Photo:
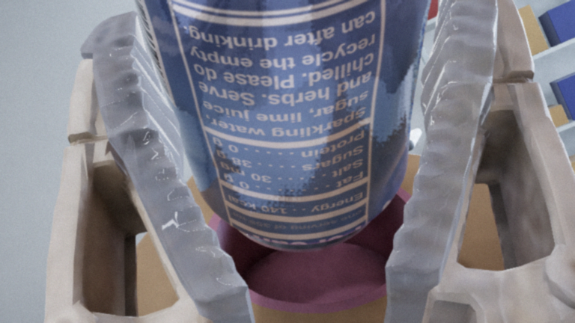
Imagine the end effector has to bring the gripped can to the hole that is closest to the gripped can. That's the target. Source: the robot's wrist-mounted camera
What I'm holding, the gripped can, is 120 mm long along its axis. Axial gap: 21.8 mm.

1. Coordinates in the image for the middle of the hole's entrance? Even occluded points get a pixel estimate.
[314, 228]

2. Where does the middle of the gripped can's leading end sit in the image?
[301, 177]

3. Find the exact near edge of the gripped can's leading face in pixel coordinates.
[307, 252]

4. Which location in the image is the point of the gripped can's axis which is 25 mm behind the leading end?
[296, 128]

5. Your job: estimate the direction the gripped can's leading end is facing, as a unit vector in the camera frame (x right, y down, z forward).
[0.07, 0.59, 0.80]

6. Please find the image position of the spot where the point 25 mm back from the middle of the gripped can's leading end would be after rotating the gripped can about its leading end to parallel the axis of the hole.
[294, 110]

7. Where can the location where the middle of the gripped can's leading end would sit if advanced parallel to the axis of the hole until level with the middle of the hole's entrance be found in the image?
[306, 228]

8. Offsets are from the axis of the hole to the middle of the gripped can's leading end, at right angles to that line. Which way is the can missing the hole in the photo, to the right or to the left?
It's missing it to the left.

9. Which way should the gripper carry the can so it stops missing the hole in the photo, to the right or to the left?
It should carry it to the right.

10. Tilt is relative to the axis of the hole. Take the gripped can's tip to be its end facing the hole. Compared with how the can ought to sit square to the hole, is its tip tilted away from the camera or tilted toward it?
Away from the camera
